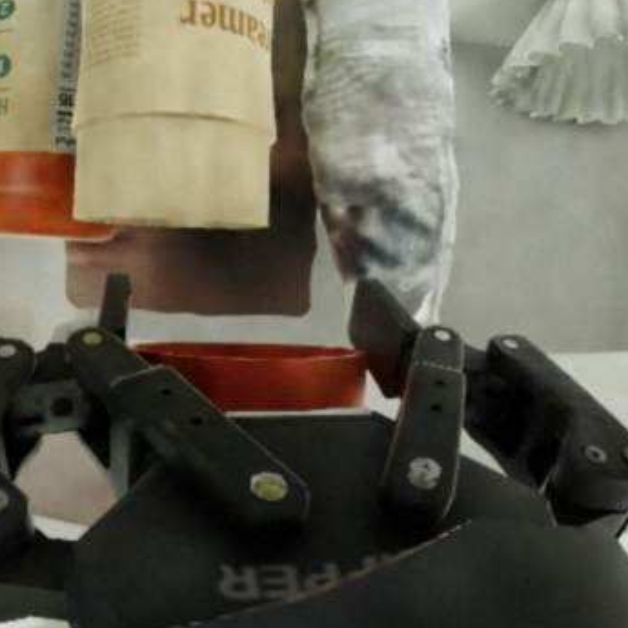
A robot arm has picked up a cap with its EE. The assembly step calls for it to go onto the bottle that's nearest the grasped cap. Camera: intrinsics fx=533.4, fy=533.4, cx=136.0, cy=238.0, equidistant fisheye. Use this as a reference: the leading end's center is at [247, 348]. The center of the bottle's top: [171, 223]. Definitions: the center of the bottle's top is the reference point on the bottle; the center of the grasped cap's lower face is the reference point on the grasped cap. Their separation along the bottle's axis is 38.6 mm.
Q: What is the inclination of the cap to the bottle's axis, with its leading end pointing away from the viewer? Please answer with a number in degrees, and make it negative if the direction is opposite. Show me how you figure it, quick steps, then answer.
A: If it were straight, the cap would be seen about 101° from end-on
It's seen about 94° from end-on
Its tail end leans 101 - 94 = 7° toward the viewer, so its leading end points away from the viewer
So: 7

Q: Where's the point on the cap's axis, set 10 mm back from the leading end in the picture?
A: [245, 381]

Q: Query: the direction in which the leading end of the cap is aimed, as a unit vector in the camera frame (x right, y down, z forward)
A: [0.04, -0.99, 0.14]

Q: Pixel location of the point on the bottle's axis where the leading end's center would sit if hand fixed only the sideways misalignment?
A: [167, 332]

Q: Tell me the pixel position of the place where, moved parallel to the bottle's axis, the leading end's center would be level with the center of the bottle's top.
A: [253, 223]
